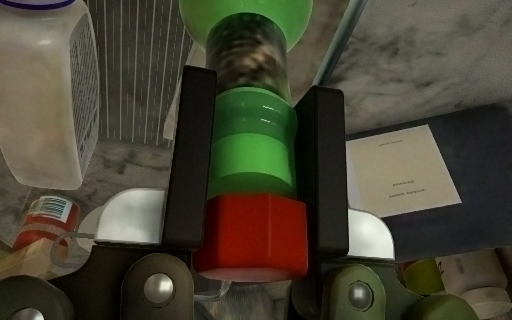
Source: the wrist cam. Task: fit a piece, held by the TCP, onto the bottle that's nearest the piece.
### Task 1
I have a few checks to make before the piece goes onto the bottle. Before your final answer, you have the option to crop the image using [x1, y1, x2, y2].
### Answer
[150, 80, 380, 310]
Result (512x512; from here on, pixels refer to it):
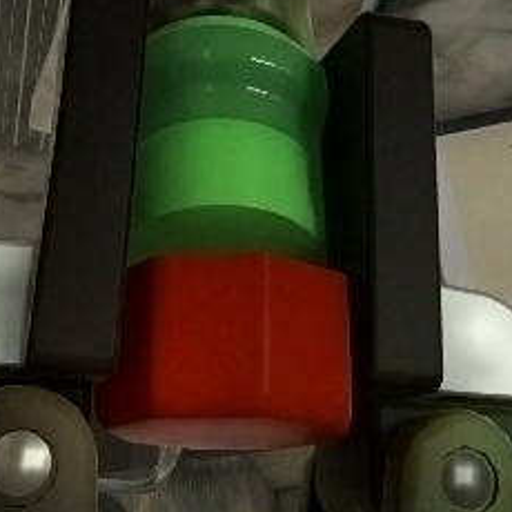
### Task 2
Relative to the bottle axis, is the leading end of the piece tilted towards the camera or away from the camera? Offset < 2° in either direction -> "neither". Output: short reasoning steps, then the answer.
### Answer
If it were straight, the piece would be seen about 56° from end-on
It's seen about 73° from end-on
Its tail end leans 73 - 56 = 17° away from the camera, so its leading end points towards the camera
So: towards
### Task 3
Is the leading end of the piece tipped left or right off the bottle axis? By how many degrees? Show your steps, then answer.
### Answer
Leading end at (227, 291)
10 mm back along its center line: (226, 396)
If it were straight, that would be at (229, 385)
The difference has a component of 2.9 px left
At about 11.07 px/mm, that's 2.9 / 11.07 = 0.3 mm
Its tail end leans asin(0.3 / 10) = 2° that way, so its leading end points right
So: 2° right
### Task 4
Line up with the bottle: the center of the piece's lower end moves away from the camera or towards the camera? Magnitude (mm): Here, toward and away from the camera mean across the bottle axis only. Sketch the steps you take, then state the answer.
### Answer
Leading end at (227, 291), bottle at (220, 272)
Gap along the axis ≈ 4.0 mm
Pushed straight on, it lands at (227, 257)
Its miss has a component of 15.1 px towards the camera
Scale that way ≈ 5.83 px/mm
Offset = 15.1 / 5.83 = 2.6 mm
So: 2.6 mm away
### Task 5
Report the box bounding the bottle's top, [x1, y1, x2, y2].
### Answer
[111, 203, 328, 329]
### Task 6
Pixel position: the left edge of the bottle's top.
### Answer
(111, 274)
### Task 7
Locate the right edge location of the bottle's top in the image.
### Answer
(329, 270)
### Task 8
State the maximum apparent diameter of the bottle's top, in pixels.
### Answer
216
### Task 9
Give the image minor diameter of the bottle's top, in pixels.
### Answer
126
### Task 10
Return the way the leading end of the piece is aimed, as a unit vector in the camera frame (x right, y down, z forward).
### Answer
[0.01, -0.92, 0.40]
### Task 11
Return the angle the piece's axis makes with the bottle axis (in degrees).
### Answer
17
